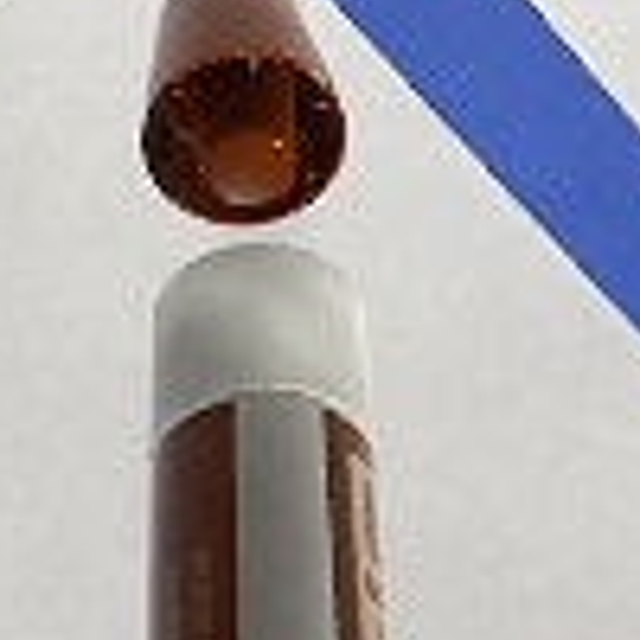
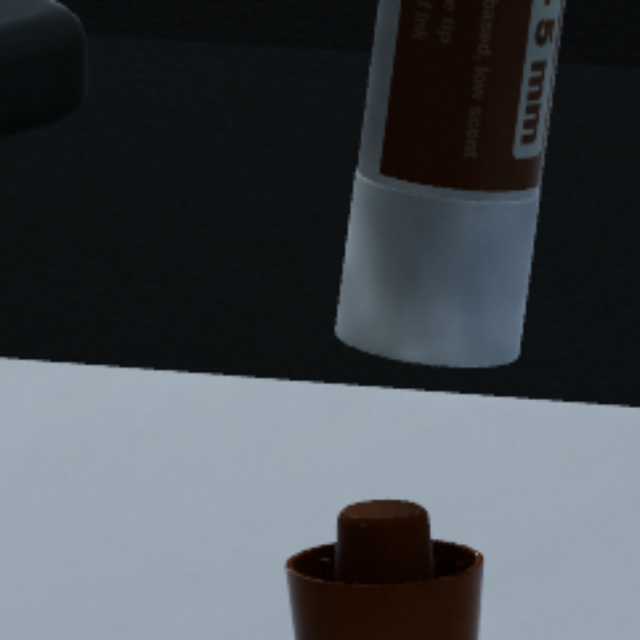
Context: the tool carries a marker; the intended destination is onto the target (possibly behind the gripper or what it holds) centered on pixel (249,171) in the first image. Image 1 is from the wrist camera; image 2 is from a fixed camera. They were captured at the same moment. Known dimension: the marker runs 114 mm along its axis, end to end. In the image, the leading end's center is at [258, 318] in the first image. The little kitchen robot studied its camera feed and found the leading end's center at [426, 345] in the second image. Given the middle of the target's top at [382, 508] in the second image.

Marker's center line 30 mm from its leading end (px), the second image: [466, 41]
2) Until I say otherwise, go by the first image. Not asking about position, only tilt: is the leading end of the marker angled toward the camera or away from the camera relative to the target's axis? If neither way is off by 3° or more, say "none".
Toward
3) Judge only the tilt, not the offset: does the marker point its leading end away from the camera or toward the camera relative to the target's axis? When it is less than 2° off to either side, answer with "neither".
Toward
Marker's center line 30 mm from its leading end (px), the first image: [267, 600]
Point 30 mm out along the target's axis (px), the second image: [373, 204]
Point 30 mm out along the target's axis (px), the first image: [277, 376]
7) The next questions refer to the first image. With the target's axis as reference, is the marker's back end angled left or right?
Left
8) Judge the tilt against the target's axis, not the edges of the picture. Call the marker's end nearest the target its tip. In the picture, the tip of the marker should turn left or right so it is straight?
left
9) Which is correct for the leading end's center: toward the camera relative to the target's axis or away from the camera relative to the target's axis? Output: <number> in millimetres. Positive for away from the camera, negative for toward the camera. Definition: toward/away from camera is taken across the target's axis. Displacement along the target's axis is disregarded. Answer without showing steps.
5
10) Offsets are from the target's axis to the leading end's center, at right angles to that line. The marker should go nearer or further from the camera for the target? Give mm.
Nearer, 5 mm.
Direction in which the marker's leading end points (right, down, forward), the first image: [-0.04, -0.50, 0.87]
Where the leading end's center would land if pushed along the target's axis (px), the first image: [245, 218]
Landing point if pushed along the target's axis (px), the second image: [431, 502]
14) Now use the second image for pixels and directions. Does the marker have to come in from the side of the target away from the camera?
Yes
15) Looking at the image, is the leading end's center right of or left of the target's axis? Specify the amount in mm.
Right, 5 mm
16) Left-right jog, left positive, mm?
5 mm
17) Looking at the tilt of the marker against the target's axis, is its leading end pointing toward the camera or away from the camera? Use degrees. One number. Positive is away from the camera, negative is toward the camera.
-1
